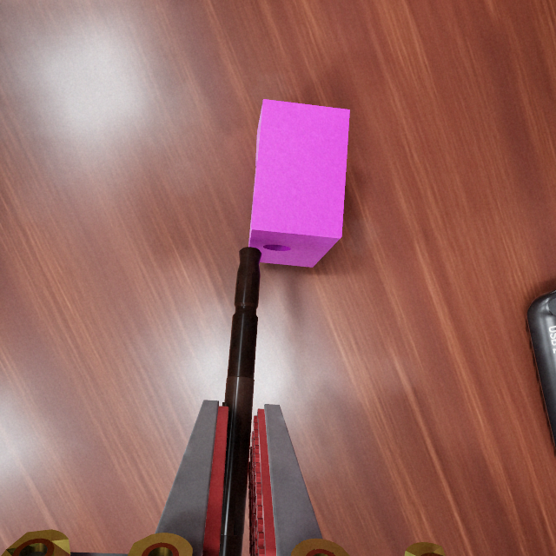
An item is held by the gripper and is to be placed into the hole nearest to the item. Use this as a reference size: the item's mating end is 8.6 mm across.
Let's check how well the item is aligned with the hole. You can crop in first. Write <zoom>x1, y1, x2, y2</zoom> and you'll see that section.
<zoom>180, 210, 320, 350</zoom>
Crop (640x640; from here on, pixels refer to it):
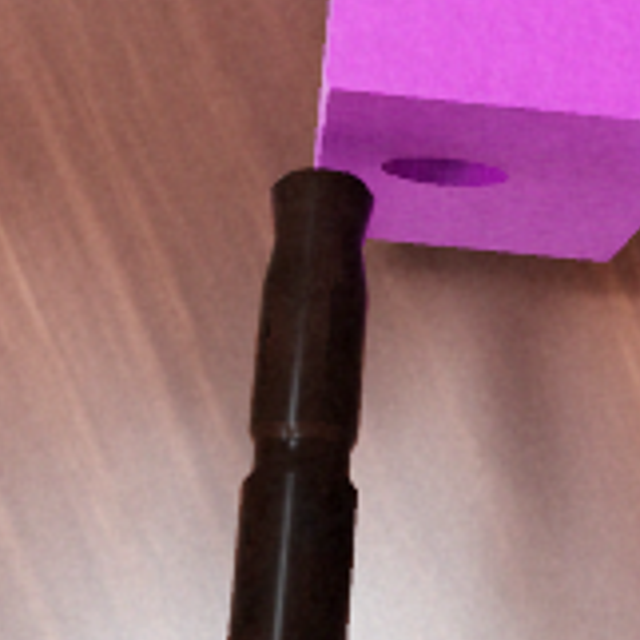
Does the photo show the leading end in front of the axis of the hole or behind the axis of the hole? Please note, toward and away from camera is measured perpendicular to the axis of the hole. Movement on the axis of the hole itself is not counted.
In front
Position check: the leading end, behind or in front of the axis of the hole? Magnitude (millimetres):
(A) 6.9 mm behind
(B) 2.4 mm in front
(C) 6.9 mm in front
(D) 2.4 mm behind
C
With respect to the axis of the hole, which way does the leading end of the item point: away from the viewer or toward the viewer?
Away
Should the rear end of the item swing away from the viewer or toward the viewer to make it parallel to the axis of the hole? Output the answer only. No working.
Away
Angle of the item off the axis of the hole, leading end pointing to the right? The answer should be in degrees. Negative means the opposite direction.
-1
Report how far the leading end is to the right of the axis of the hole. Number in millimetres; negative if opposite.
-9.4
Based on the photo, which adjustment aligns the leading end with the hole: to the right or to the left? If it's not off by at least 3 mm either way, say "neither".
Right
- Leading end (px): x=323, y=185
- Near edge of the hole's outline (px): x=447, y=158
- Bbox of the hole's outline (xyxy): [381, 157, 508, 186]
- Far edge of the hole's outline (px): x=441, y=185
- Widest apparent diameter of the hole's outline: 128 px
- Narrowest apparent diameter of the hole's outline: 27 px
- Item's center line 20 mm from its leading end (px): x=303, y=436
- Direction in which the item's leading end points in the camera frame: [0.05, -0.94, 0.33]
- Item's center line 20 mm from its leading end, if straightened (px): x=298, y=445
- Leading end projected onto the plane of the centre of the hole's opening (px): x=327, y=142
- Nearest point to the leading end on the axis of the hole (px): x=441, y=214
